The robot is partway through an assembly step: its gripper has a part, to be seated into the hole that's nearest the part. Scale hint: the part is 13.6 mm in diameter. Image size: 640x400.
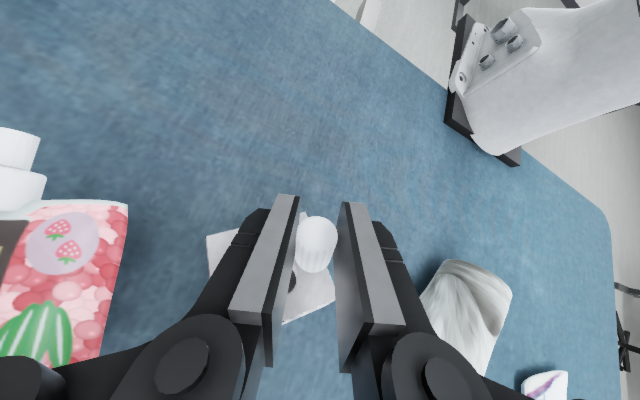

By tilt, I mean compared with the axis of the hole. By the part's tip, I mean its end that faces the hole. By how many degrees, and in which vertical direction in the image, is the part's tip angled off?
6° down
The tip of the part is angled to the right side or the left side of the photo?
It is angled to the right side.
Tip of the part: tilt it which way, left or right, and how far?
3° to the left
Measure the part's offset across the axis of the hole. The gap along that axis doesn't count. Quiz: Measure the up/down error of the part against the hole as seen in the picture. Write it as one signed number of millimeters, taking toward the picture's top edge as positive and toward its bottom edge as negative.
+2 mm
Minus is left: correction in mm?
-13 mm
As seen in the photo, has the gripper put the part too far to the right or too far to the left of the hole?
It has put it too far to the right.
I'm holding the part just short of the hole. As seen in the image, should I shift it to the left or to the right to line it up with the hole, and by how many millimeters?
To the left, 13 mm
